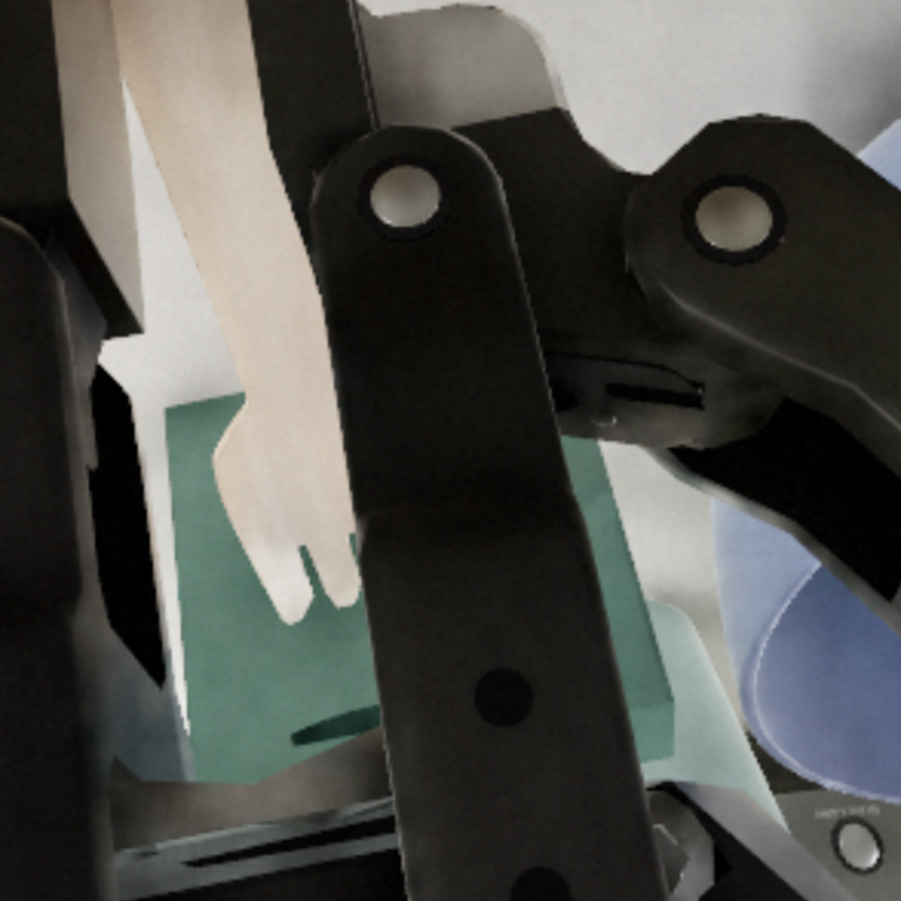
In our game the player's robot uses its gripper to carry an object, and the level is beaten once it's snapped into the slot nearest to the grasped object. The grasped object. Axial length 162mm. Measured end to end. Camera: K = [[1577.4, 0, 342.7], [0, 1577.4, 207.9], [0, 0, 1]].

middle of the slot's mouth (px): (382,716)
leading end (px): (370,600)
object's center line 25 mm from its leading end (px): (345,513)
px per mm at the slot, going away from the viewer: 6.6
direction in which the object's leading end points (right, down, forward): [0.15, 0.64, 0.75]
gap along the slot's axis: 16 mm
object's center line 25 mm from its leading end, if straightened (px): (345,513)
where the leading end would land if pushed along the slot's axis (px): (385,649)
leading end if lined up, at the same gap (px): (368,669)
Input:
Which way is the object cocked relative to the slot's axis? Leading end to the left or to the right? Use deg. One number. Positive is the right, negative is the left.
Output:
0
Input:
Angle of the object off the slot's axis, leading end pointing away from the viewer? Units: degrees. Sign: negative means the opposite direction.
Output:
0
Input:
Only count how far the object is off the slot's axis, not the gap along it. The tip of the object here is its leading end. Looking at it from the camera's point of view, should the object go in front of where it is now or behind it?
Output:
front
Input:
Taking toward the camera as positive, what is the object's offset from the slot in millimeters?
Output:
-10 mm
